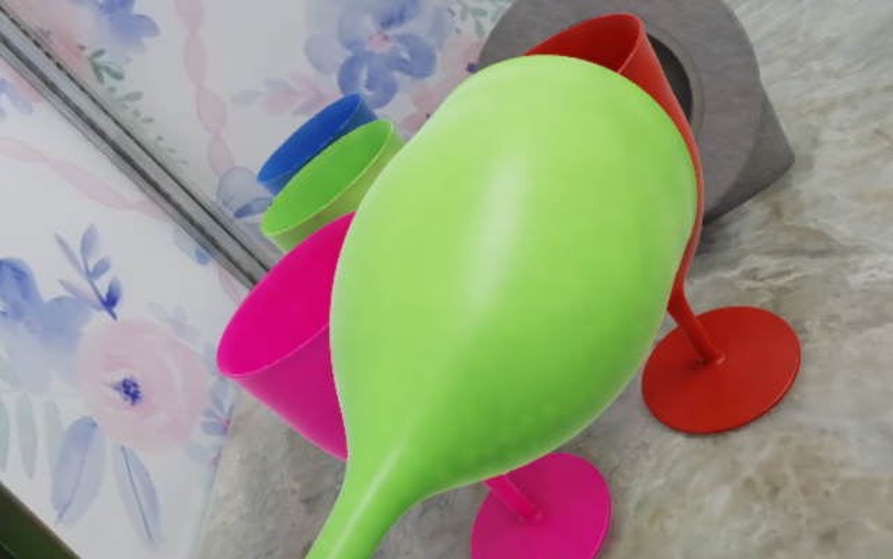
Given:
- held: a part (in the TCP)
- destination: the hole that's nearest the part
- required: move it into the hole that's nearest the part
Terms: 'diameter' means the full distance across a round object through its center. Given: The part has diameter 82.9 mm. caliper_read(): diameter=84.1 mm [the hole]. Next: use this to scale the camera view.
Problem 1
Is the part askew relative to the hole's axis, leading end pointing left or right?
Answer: right
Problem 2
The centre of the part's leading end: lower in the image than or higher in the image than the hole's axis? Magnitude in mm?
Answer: lower, 4.4 mm
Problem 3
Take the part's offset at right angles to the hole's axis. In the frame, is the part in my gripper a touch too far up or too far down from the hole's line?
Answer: down
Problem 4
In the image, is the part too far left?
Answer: Yes
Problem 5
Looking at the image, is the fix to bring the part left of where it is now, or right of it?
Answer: The fix is to bring it right.
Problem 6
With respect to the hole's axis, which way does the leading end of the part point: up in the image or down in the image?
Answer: up
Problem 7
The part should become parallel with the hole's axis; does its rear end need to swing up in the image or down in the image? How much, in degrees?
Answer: up, 14°
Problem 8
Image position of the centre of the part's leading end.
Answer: [549, 195]
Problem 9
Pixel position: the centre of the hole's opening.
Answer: [606, 113]
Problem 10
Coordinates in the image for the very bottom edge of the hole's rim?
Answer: [600, 193]
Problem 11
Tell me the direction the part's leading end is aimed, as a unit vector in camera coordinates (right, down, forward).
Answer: [0.37, -0.54, 0.76]
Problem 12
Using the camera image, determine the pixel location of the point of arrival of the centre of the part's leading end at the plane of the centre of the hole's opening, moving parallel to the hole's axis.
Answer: [600, 121]
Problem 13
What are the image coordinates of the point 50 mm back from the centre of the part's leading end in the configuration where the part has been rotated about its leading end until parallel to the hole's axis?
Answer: [516, 243]
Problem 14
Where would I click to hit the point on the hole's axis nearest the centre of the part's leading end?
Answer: [559, 181]
